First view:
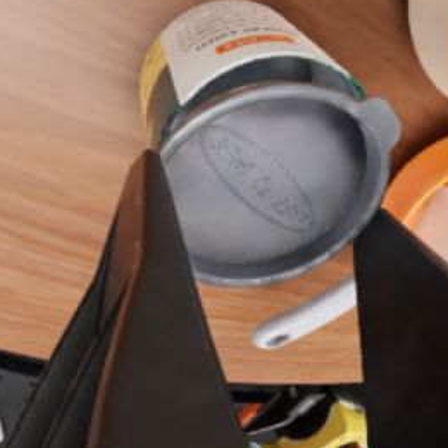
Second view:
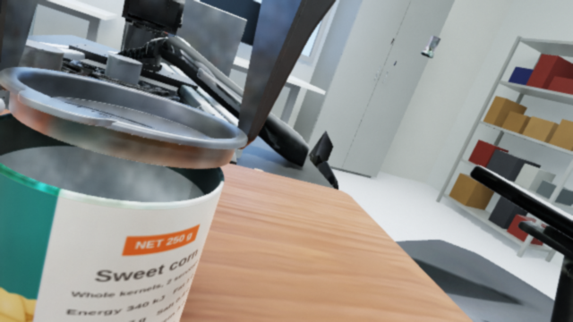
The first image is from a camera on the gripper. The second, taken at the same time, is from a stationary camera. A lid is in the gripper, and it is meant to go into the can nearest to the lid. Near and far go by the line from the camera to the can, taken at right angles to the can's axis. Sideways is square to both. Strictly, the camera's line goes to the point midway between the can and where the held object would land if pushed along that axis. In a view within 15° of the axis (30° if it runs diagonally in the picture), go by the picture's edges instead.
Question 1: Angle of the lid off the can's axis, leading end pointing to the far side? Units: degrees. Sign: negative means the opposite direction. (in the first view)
-2.4

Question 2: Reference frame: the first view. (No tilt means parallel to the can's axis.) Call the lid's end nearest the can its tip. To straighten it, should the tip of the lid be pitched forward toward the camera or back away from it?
The tip should be pitched back away from the camera.

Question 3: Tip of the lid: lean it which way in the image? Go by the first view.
Left

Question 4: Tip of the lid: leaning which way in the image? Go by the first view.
Right

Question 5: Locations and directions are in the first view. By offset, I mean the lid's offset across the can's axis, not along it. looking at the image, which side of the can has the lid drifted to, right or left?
left

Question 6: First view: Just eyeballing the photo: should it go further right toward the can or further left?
It should go further right.

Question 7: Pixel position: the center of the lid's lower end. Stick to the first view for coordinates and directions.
x=263, y=183

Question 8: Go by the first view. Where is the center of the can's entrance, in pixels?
x=271, y=164

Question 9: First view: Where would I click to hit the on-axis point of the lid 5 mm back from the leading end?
x=268, y=195

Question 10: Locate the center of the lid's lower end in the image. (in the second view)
x=133, y=131

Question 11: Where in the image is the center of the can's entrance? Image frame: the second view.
x=118, y=149

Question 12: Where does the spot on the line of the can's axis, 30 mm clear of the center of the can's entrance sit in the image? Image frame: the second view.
x=142, y=47

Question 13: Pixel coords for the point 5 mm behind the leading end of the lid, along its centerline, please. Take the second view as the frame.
x=137, y=115

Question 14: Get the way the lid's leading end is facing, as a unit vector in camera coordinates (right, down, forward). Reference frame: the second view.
[-0.32, 0.93, 0.18]

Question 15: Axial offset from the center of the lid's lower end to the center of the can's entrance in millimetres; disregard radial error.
5 mm

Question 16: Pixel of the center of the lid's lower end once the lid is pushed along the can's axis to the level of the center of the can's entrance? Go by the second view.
x=129, y=148

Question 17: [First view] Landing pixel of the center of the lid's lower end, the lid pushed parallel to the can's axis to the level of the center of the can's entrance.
x=257, y=172
